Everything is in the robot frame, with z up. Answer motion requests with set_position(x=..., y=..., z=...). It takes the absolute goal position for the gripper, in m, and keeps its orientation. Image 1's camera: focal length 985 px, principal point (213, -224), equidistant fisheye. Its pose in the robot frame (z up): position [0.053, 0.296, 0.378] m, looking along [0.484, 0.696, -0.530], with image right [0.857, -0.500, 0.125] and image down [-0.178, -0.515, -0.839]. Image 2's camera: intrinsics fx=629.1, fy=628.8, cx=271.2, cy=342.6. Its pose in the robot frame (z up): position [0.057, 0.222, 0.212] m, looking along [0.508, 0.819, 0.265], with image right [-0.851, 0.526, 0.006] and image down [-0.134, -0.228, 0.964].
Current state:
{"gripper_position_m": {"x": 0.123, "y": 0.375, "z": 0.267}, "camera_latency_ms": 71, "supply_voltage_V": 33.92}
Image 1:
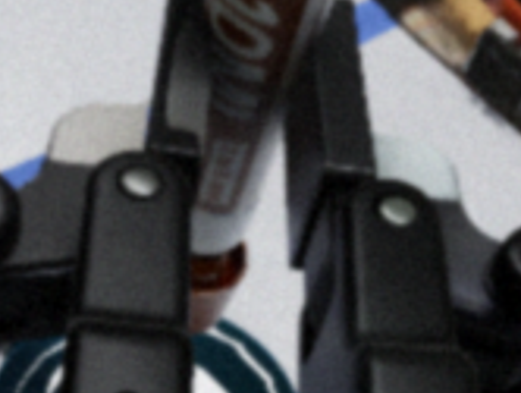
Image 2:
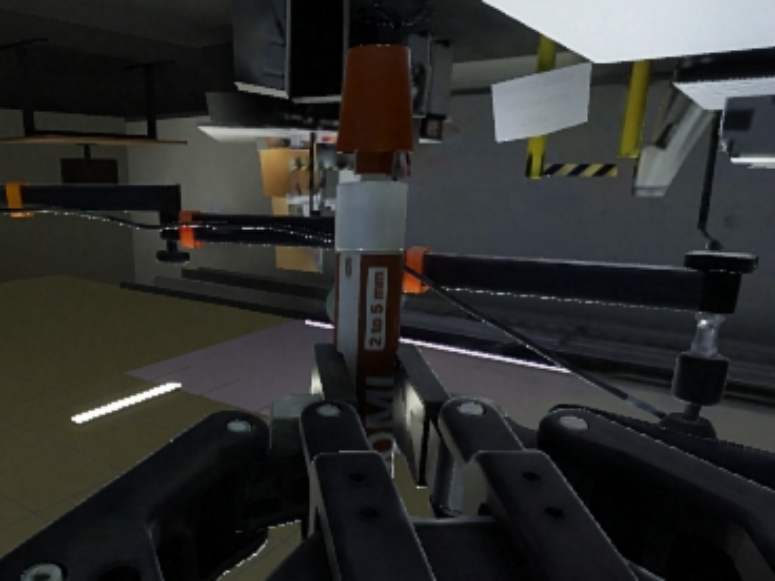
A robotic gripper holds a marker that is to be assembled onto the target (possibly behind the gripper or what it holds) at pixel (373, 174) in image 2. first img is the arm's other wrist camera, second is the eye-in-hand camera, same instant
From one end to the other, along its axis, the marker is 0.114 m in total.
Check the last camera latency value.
71 ms
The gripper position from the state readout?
{"x": 0.123, "y": 0.375, "z": 0.267}
